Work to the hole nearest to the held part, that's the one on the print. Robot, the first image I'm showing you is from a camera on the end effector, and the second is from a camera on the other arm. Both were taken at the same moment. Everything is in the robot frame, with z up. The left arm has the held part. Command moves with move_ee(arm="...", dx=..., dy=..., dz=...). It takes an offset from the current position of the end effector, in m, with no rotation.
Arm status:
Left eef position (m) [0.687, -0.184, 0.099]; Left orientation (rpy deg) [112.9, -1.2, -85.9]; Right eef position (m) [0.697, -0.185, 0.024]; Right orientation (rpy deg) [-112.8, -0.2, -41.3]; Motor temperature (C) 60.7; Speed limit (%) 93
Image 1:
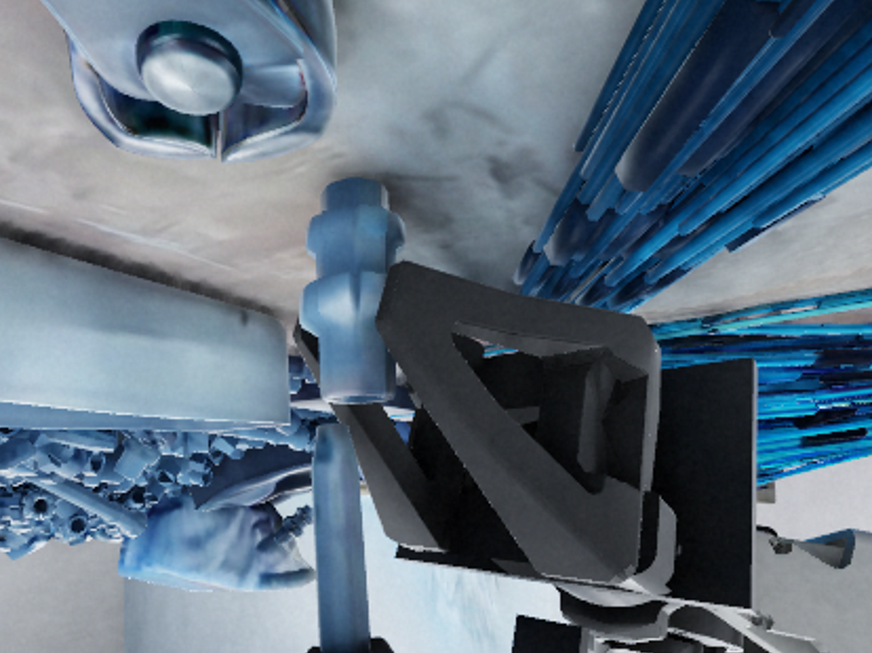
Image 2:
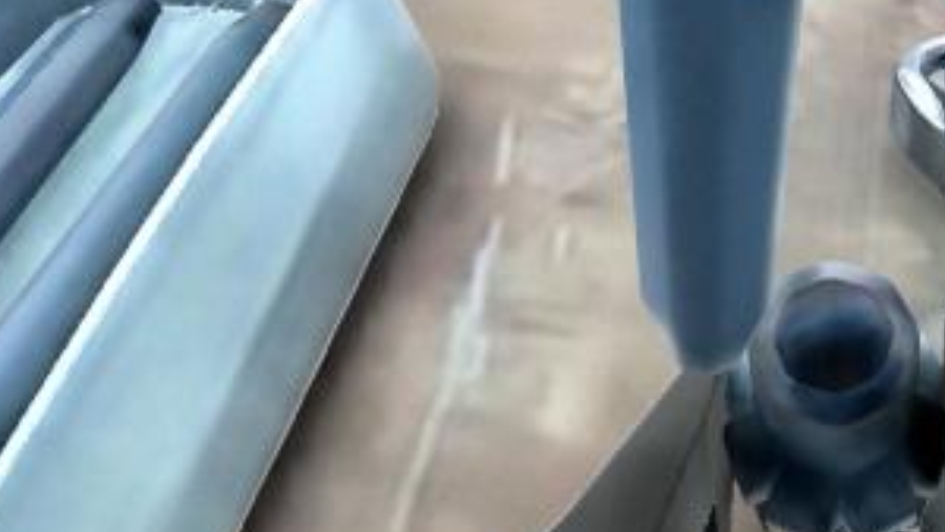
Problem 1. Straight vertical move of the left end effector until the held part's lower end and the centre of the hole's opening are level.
move_ee(arm="left", dx=0.000, dy=0.000, dz=-0.005)
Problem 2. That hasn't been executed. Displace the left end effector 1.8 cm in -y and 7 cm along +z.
move_ee(arm="left", dx=0.000, dy=-0.018, dz=0.070)
